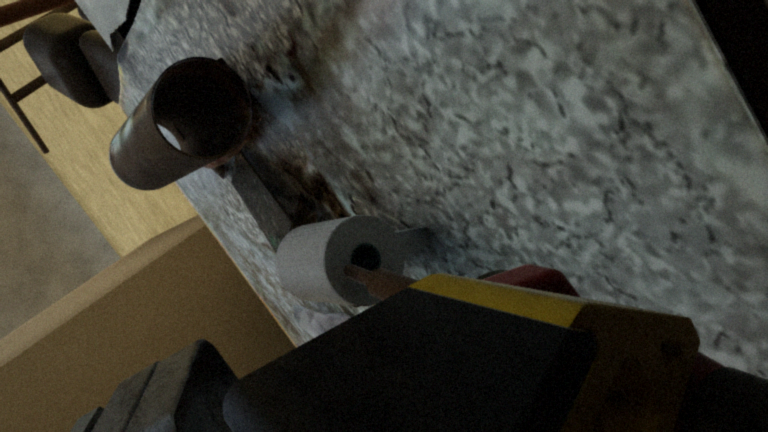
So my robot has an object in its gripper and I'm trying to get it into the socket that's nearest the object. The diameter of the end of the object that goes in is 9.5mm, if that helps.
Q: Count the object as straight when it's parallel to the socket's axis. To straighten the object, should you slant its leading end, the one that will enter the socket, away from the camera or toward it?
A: toward
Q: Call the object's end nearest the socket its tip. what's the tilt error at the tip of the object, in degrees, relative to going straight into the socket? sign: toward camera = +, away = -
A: -3°
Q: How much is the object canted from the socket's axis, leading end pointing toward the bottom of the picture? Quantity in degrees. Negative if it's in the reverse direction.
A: -9
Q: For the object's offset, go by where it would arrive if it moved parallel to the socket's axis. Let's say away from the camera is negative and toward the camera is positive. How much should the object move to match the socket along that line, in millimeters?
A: -9.8 mm
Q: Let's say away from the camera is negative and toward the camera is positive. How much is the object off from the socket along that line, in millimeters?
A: +9.8 mm
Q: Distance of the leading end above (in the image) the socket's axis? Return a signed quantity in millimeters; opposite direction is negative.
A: -2.7
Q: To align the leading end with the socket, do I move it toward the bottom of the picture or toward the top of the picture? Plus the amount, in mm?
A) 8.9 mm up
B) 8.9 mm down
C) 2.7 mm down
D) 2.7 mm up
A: D
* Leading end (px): (343, 268)
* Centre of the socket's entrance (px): (365, 260)
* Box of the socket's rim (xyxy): [352, 244, 379, 275]
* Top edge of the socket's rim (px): (365, 244)
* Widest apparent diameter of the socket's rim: 31 px
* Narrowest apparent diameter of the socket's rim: 27 px
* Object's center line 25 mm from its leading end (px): (371, 279)
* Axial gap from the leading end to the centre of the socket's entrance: 0.7 mm
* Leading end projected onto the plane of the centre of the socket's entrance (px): (342, 268)
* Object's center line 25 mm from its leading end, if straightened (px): (374, 267)
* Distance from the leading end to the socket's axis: 10.2 mm
